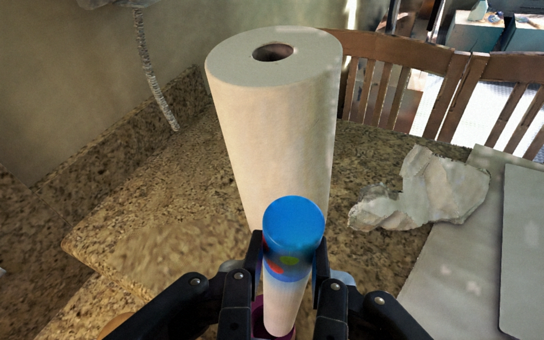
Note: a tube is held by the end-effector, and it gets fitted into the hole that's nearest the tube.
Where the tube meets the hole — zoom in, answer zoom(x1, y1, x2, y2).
zoom(230, 220, 350, 340)
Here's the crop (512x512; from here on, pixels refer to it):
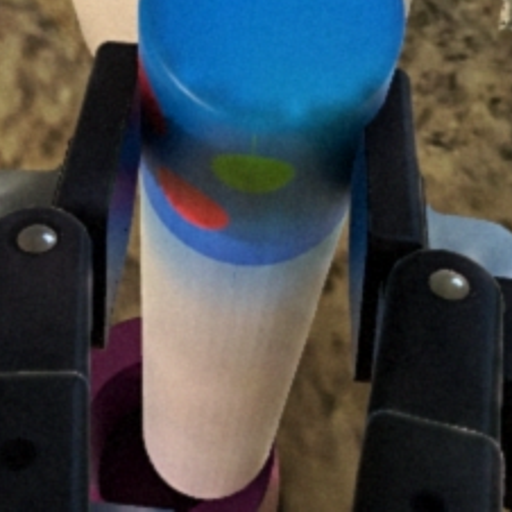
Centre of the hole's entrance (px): (155,436)
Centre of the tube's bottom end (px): (207,426)
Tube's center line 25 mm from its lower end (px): (210,401)
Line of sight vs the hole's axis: 16°
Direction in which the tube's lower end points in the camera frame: [0.00, 0.65, 0.76]
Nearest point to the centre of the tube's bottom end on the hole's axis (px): (152,427)

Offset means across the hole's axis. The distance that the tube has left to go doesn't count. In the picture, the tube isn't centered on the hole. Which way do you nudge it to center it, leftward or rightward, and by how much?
Leftward, 14.2 mm

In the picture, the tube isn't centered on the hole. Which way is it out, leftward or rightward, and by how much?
Rightward, 14.2 mm

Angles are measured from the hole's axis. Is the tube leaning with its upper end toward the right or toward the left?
Its upper end is leaning toward the right.

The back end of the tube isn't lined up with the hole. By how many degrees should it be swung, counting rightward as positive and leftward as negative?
-4°

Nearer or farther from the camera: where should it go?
farther

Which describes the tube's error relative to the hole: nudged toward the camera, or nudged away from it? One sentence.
It's nudged toward the camera.

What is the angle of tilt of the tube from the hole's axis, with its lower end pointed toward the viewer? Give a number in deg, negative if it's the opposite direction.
-4

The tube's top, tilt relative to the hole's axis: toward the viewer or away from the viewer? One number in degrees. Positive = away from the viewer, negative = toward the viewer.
-4
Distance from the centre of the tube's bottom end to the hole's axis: 14.8 mm
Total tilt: 6°
